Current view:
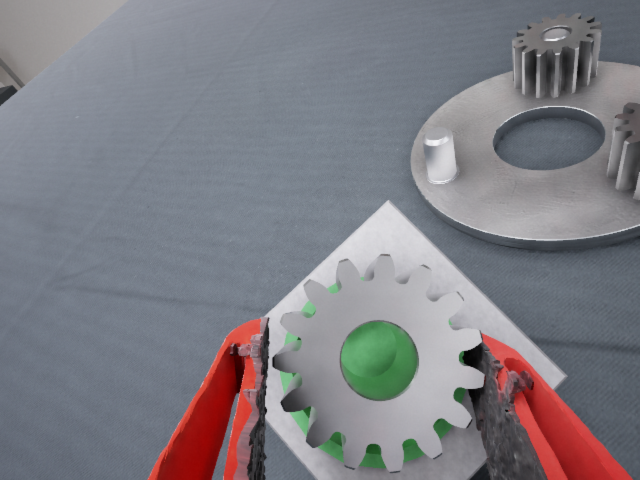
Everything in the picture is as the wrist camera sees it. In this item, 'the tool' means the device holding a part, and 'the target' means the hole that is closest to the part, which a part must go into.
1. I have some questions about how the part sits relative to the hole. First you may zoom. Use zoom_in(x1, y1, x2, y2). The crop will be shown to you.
zoom_in(190, 130, 540, 480)
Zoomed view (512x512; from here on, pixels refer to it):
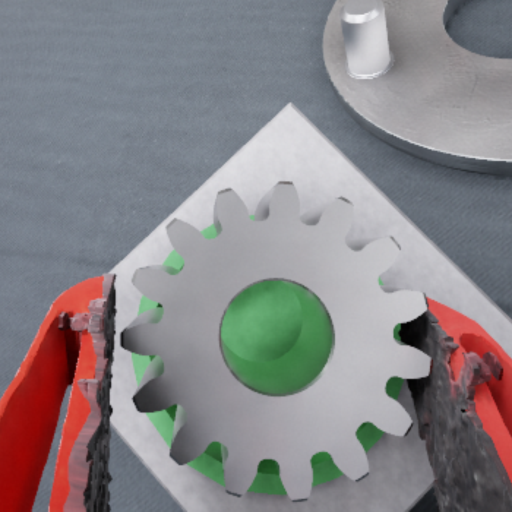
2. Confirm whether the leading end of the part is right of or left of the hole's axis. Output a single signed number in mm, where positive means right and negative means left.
-1.8
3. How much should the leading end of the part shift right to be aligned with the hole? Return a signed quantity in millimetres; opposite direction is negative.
1.8
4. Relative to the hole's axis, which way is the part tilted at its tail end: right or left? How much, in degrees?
1 deg right
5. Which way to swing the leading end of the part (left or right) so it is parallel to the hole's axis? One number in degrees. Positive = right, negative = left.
1
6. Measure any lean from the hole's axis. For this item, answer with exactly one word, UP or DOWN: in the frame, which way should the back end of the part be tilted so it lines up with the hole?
UP
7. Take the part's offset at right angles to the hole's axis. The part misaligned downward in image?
No
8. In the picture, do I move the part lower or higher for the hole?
Move it lower in the picture.
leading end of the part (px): (259,317)
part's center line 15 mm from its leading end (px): (268,327)
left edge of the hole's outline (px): (149,348)
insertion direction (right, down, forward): [0.04, 0.17, 0.98]
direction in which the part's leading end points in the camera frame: [0.02, 0.15, 0.99]
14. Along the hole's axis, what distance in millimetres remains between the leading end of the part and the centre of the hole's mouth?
Can't tell exactly from nearly end-on: roughly 3 to 16 mm. A side view would settle it.
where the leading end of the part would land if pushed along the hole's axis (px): (256,314)
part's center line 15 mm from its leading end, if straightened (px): (266,324)
